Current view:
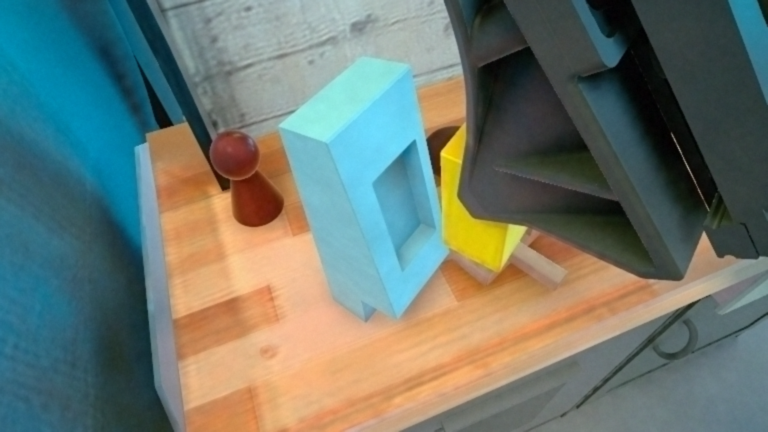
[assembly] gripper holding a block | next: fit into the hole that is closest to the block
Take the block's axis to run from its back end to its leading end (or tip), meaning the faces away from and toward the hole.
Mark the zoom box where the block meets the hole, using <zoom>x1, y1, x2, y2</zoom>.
<zoom>240, 0, 620, 380</zoom>
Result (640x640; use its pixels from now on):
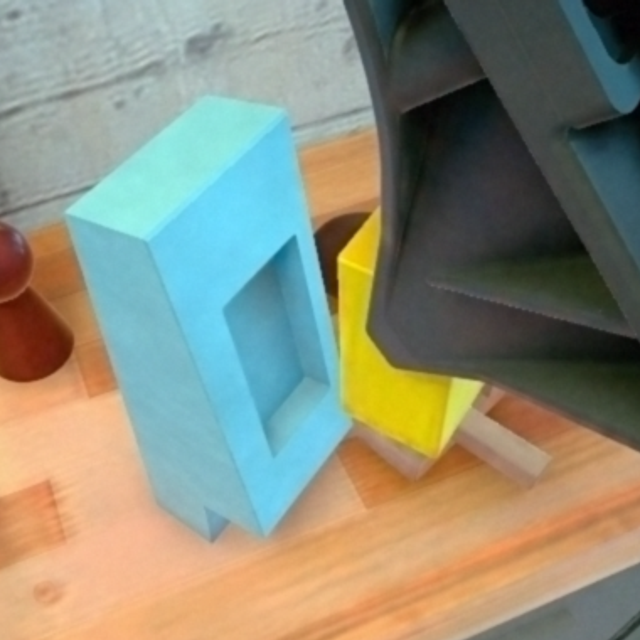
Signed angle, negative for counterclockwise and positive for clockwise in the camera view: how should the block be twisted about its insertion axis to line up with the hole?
3°
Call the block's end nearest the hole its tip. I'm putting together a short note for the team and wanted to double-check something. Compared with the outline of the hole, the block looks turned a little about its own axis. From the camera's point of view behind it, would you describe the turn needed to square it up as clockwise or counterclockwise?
Clockwise
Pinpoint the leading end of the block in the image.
(369, 303)
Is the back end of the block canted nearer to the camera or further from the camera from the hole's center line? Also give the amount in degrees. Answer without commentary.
further, 9 degrees
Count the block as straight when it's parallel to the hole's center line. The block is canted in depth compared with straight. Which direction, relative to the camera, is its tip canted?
Toward the camera
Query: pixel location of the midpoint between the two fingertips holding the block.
(412, 300)
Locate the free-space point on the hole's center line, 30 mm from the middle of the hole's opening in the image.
(375, 390)
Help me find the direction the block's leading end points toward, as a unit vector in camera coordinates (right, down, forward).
[-0.81, -0.42, 0.41]
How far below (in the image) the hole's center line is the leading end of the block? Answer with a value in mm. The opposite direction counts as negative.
-20
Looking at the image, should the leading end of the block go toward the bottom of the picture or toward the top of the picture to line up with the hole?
down
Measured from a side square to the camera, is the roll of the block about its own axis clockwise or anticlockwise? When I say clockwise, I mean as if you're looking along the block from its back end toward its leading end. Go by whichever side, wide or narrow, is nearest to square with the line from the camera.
clockwise
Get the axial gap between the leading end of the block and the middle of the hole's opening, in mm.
28 mm
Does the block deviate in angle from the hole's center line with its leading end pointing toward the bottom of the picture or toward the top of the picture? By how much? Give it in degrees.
up, 5 degrees
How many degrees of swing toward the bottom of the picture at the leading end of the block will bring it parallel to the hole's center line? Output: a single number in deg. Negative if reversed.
5
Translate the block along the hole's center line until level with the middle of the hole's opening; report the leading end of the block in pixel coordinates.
(277, 273)
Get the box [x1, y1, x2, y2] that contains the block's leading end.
[335, 171, 405, 411]
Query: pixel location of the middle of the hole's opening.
(283, 353)
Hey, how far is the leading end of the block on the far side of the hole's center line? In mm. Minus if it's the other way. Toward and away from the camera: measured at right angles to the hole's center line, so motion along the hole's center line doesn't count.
-17
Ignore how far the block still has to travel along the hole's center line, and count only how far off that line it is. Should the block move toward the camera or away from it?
away
